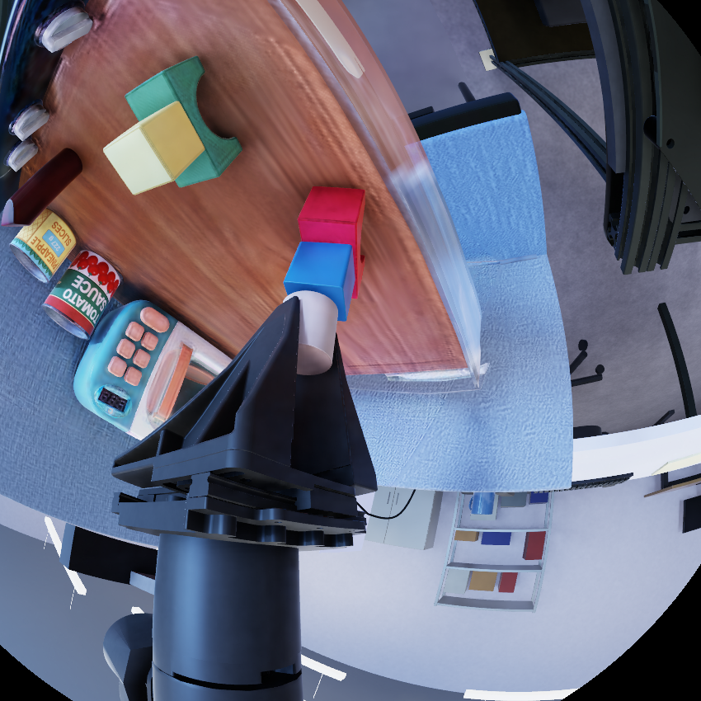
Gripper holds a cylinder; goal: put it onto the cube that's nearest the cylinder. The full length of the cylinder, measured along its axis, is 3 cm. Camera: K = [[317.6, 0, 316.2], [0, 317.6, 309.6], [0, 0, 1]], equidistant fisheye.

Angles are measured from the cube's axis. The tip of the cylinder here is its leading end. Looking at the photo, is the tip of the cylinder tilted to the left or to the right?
To the left.
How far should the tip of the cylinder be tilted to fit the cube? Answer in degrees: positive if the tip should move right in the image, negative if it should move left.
+5°
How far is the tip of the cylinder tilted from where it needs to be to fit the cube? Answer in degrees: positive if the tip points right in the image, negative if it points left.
-5°
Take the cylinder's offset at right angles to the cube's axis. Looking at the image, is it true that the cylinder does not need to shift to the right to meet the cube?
No
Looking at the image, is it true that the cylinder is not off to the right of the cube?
Yes
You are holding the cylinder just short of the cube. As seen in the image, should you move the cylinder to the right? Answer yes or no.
Yes
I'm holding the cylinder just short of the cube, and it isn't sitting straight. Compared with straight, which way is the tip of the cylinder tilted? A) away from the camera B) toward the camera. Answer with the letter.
A
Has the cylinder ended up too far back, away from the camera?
Yes
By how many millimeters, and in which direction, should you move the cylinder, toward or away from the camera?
2.9 mm toward the camera
